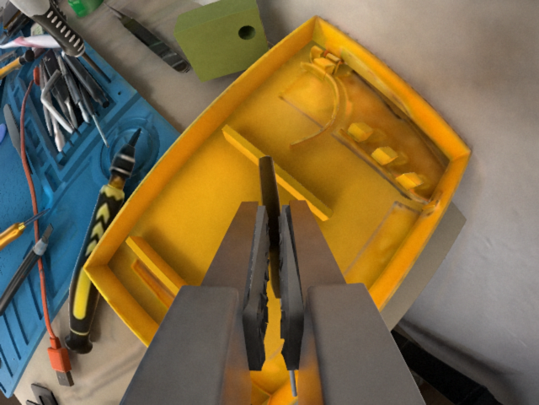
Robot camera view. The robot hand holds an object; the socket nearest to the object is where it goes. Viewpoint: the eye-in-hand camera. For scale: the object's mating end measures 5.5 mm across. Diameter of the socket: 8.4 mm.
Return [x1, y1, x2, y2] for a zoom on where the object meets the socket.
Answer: [80, 0, 400, 320]
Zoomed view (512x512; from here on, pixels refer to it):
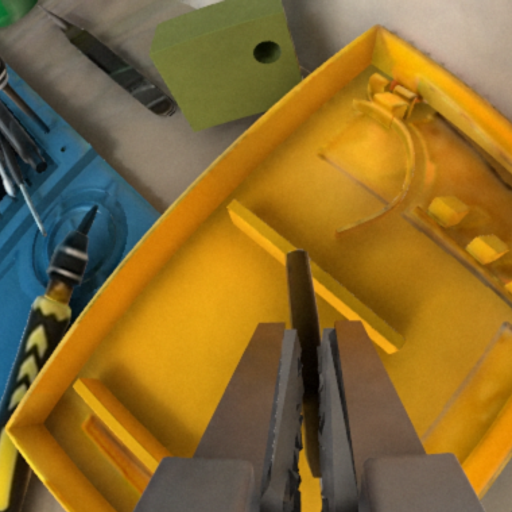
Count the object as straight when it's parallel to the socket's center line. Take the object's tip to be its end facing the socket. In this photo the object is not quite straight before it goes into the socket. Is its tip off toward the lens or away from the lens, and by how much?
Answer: Toward the lens, 11°
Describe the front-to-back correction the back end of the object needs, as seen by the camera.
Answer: Leaning toward the camera
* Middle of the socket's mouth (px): (267, 52)
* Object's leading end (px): (296, 252)
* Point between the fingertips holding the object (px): (310, 366)
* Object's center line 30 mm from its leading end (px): (315, 409)
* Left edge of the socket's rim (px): (253, 54)
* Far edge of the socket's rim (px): (268, 63)
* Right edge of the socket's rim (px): (281, 50)
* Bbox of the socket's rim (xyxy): [253, 40, 281, 63]
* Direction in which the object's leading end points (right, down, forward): [-0.12, -0.98, 0.17]
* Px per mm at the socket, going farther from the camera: 2.7
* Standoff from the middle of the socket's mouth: 71 mm
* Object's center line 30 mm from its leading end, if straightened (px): (317, 407)
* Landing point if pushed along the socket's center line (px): (268, 57)
